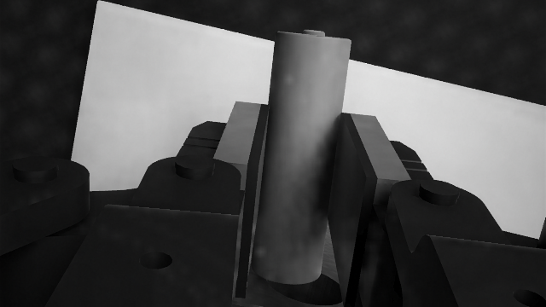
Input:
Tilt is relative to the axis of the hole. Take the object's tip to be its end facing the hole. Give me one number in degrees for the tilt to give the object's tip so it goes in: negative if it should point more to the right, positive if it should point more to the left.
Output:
+6°

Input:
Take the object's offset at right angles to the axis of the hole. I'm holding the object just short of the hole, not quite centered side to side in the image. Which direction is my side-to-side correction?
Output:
Rightward.

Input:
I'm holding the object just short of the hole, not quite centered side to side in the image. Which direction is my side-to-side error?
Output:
Leftward.

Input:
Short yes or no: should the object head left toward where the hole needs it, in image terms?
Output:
No
